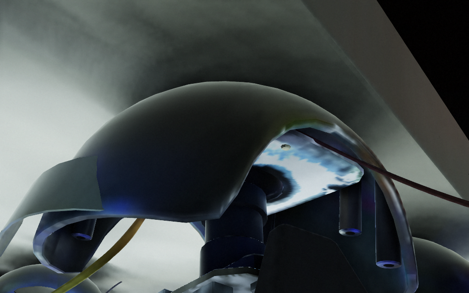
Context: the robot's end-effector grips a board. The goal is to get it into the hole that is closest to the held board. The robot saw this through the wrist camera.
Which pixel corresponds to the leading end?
(233, 197)
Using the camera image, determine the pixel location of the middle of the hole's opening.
(236, 185)
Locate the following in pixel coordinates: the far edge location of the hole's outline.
(233, 202)
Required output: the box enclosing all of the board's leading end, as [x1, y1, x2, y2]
[201, 179, 265, 214]
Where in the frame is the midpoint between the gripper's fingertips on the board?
(221, 282)
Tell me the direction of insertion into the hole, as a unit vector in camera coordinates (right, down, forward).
[0.11, -0.88, 0.46]
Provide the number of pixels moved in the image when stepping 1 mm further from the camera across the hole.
1.6
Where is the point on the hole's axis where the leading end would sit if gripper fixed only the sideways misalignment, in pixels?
(234, 197)
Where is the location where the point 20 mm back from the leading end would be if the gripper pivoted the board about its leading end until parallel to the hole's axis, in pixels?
(224, 277)
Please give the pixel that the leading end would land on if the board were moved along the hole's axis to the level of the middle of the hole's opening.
(235, 185)
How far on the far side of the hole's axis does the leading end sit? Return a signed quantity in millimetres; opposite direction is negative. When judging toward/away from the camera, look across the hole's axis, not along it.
+0.1
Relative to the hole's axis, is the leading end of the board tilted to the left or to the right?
Left
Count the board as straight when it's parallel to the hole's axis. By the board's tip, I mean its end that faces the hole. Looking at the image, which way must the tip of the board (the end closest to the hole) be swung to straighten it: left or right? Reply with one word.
right
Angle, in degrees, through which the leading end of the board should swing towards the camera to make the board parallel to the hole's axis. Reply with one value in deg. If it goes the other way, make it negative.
+11.6
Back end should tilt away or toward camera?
away
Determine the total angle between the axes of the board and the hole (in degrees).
13.0°
